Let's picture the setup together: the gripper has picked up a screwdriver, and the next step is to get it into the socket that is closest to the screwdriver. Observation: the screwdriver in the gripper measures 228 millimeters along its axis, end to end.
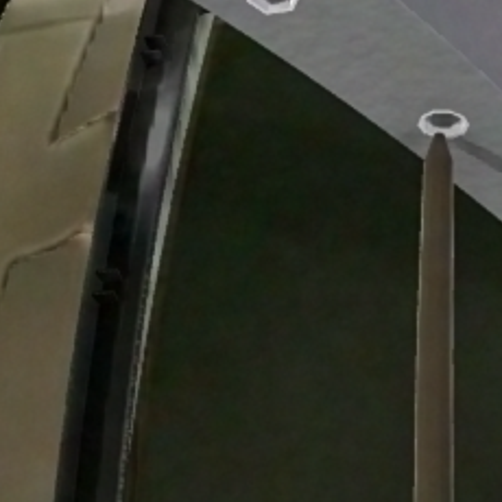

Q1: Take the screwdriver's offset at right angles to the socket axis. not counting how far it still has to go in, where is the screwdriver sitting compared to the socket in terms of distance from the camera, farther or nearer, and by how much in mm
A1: farther, 2 mm
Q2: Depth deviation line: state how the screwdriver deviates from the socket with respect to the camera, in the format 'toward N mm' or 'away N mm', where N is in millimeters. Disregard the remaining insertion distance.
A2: away 2 mm
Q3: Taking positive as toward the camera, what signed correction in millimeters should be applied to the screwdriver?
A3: +2 mm
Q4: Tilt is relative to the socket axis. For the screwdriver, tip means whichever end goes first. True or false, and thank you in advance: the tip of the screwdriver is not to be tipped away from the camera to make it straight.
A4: True
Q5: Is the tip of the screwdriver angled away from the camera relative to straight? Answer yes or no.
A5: yes
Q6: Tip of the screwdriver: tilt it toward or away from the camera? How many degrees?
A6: Toward, 15°
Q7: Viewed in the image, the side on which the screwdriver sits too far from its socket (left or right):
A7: Left
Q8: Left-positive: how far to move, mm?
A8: -1 mm
